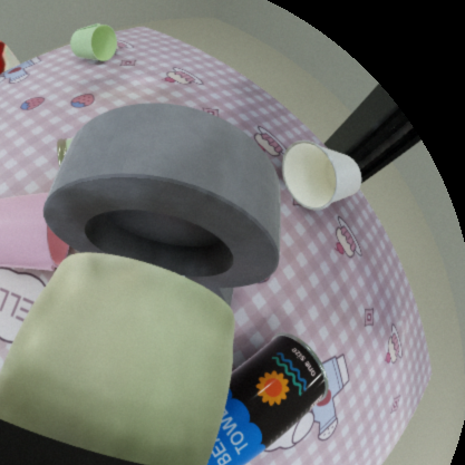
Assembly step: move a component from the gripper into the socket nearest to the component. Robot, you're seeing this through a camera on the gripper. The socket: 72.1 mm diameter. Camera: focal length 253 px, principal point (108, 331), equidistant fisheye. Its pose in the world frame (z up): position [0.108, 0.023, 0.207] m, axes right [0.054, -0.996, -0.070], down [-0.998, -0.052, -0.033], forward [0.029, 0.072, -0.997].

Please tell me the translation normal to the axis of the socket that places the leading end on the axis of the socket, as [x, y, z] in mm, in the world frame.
[-0.2, -1.0, -29.6]
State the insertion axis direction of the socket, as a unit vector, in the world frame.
[0.98, -0.20, 0.00]
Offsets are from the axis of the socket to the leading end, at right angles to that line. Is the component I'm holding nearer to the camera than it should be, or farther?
It's nearer than it should be.
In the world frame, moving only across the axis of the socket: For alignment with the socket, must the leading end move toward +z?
no
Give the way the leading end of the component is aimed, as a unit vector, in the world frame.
[0.96, -0.28, 0.00]
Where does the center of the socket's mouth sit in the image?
(157, 250)
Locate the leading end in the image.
(148, 289)
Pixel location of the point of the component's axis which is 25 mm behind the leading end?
(124, 359)
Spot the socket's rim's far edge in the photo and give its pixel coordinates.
(153, 270)
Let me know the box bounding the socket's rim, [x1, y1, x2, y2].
[84, 209, 233, 276]
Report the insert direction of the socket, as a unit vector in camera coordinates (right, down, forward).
[0.25, -0.97, 0.01]
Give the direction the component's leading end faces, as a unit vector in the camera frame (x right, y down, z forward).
[0.33, -0.94, 0.01]
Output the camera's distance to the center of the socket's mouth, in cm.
12.3 cm
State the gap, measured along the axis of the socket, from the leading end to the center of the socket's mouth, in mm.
26.5 mm
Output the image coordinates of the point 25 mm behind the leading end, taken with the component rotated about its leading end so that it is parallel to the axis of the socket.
(131, 361)
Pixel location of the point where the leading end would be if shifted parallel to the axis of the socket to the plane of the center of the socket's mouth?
(164, 222)
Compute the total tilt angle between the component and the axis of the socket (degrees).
5°
